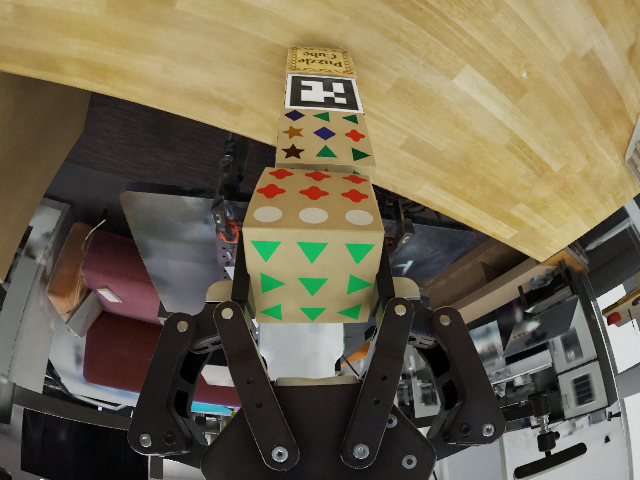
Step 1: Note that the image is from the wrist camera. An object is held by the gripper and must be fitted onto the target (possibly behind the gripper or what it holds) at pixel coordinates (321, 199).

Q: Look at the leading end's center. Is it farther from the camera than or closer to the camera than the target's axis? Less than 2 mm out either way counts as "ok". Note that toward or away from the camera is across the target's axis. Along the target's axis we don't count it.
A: closer

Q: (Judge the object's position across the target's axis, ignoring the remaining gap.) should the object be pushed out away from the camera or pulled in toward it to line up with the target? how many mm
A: pushed out away from the camera, 3.6 mm

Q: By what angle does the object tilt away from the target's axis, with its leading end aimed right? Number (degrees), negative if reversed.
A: -0.7

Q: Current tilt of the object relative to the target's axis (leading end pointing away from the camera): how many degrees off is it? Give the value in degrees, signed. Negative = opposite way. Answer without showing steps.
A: 19.1

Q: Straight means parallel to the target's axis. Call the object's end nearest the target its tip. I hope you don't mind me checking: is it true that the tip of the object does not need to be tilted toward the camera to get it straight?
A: No

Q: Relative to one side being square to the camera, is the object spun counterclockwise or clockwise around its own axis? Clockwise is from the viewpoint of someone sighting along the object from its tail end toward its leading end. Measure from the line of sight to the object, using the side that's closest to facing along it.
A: clockwise

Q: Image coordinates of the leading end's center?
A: (311, 215)

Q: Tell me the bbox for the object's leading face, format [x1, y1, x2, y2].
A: [262, 166, 369, 256]

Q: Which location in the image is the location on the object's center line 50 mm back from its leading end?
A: (313, 273)

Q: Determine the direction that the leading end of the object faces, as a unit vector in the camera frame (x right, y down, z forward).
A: [-0.04, -0.59, 0.81]

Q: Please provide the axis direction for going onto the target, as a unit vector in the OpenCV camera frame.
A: [-0.04, -0.82, 0.57]

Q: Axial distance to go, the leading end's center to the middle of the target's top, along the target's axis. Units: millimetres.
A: 14.8 mm

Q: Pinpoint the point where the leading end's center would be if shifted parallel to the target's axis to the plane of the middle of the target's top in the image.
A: (311, 195)

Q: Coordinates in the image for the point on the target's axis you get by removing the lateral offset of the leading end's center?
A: (322, 218)
